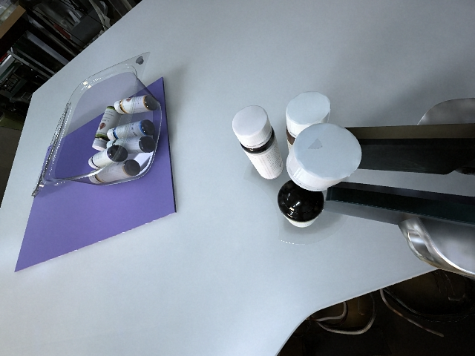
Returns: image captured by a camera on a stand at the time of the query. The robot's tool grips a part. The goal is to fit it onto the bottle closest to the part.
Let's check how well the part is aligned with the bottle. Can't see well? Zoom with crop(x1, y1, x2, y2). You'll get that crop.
crop(240, 120, 350, 230)
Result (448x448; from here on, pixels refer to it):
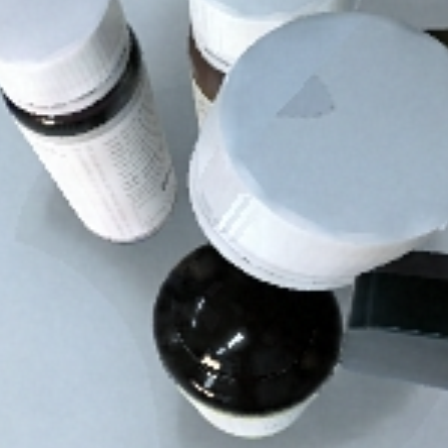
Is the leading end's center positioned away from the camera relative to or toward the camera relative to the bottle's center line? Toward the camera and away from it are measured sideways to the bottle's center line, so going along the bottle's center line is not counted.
Away
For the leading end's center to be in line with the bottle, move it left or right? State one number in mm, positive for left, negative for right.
4.7
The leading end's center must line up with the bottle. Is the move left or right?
Left
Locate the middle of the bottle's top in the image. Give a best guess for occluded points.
(242, 307)
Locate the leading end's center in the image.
(299, 184)
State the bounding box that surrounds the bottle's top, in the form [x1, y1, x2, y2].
[172, 242, 318, 376]
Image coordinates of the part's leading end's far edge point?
(305, 88)
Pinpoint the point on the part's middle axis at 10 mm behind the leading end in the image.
(336, 140)
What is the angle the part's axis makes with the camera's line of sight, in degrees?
27
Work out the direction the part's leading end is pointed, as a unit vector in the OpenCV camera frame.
[0.12, 0.30, 0.95]
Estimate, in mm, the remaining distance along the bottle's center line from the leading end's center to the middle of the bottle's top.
Hard to tell when looking along the axis: probably 11 to 22 mm. A side view would help.
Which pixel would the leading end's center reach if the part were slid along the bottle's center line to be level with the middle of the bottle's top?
(291, 232)
